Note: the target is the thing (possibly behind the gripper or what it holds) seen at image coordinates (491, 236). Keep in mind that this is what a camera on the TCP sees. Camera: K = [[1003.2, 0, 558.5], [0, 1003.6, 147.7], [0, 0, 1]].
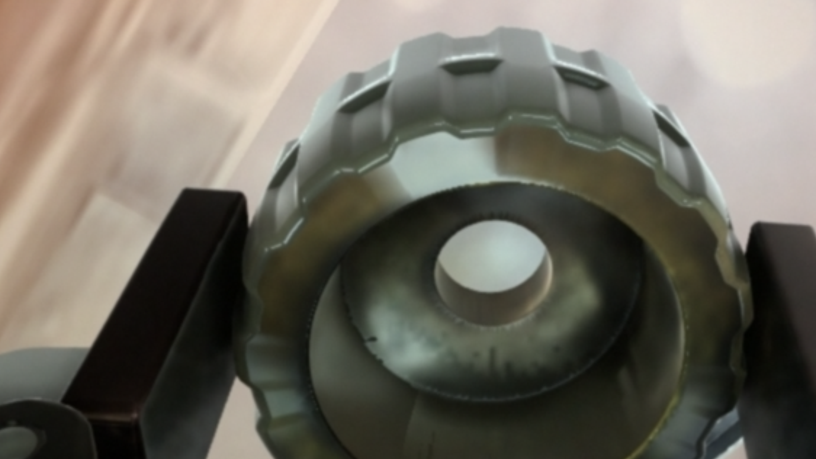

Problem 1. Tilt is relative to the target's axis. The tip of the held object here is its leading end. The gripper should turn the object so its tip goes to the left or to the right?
So the tip goes to the right.
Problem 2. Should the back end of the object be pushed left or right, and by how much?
Left, 2°
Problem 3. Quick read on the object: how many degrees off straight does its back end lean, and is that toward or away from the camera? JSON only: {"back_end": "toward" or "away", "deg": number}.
{"back_end": "away", "deg": 4}
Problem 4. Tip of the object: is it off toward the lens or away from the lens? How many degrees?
Toward the lens, 4°
